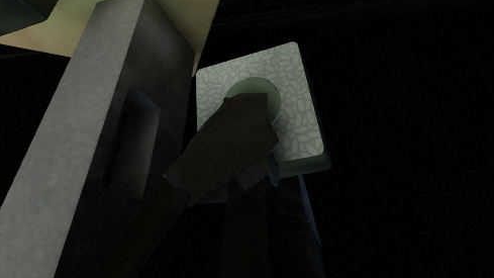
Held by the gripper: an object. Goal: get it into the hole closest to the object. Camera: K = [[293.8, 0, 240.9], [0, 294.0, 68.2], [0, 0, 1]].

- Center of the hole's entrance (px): (136, 140)
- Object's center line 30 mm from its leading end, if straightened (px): (294, 117)
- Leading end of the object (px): (210, 128)

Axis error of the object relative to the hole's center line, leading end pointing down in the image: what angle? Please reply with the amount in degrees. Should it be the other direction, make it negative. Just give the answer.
5

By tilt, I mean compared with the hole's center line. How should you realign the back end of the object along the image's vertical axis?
Tilt it down
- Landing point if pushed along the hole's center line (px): (135, 139)

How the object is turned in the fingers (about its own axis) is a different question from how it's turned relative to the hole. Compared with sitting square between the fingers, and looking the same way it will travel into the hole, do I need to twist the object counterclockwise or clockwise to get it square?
clockwise

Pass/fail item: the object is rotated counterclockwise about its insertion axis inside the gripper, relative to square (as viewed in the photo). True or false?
True

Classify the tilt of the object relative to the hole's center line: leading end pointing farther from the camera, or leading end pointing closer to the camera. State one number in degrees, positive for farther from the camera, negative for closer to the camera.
-1

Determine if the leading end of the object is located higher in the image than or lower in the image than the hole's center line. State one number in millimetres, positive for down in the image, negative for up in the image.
0
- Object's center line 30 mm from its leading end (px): (293, 108)
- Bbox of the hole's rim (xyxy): [99, 82, 161, 200]

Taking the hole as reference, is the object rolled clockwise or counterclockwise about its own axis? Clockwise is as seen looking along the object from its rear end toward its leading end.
Counterclockwise

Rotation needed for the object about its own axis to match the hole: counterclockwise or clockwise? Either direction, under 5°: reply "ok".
Clockwise
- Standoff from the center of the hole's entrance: 32 mm
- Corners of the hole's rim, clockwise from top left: (129, 82), (161, 109), (142, 200), (99, 183)

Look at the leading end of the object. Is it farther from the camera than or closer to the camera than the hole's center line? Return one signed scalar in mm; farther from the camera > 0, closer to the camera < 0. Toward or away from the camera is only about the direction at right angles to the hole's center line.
-1

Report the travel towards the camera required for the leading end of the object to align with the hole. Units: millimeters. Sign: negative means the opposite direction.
-1
